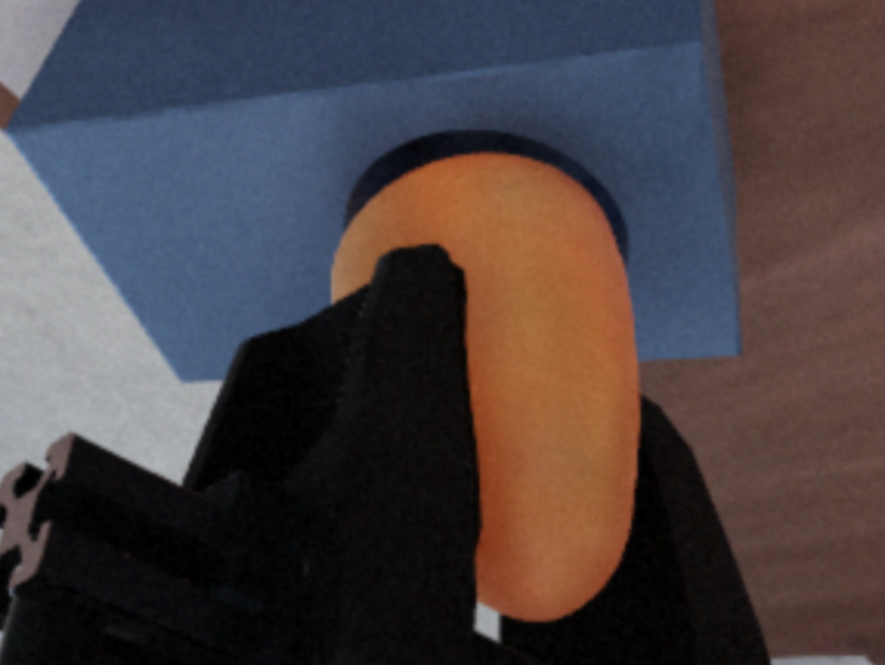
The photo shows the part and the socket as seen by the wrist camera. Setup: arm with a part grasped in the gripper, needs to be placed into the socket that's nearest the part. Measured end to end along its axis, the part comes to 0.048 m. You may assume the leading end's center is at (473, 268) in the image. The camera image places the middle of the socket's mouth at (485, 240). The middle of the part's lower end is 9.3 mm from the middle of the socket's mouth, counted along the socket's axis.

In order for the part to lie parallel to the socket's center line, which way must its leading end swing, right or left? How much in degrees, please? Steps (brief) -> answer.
Leading end at (473, 268)
30 mm back along its center line: (515, 458)
If it were straight, that would be at (440, 478)
The difference has a component of 70.8 px right
At about 9.51 px/mm, that's 70.8 / 9.51 = 7.4 mm
Its tail end leans asin(7.4 / 30) = 14° that way, so its leading end points left
Answer: 14° right
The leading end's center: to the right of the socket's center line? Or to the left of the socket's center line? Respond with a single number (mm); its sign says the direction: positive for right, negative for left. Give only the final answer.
-1.0
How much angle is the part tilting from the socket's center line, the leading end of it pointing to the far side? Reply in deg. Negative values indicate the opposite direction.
8
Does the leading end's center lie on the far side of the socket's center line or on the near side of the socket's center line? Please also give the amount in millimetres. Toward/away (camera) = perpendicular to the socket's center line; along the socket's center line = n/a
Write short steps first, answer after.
Leading end at (473, 268), socket at (485, 240)
Gap along the axis ≈ 9.3 mm
Pushed straight in, it lands at (482, 214)
Its miss has a component of 24.7 px to the near side
Scale that way ≈ 5.24 px/mm
Offset = 24.7 / 5.24 = 4.7 mm
Answer: 4.7 mm to the near side
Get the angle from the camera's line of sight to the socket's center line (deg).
47
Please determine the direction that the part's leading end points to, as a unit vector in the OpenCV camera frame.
[-0.12, -0.65, 0.75]
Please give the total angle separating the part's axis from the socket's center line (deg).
17
